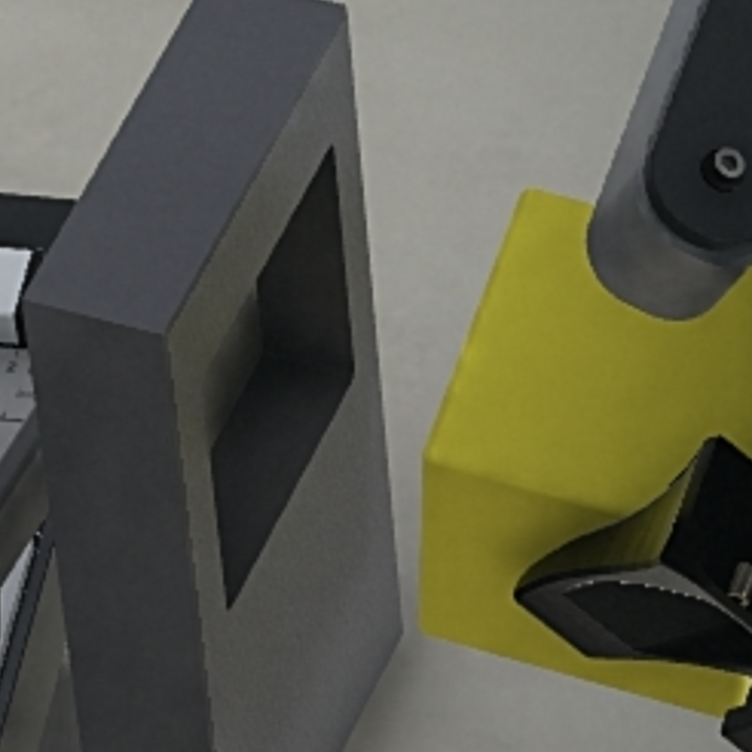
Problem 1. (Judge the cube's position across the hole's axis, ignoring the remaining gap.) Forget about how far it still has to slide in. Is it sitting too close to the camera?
No
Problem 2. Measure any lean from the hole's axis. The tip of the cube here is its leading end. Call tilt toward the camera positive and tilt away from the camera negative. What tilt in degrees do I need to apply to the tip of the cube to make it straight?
-8°
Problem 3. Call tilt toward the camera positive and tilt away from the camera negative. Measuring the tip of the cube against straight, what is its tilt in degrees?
+8°
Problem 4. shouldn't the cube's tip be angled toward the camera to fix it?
no
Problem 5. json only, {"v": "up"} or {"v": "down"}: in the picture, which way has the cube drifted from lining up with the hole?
{"v": "up"}
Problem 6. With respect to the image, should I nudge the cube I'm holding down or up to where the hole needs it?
down
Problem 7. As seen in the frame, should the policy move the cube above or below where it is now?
Below
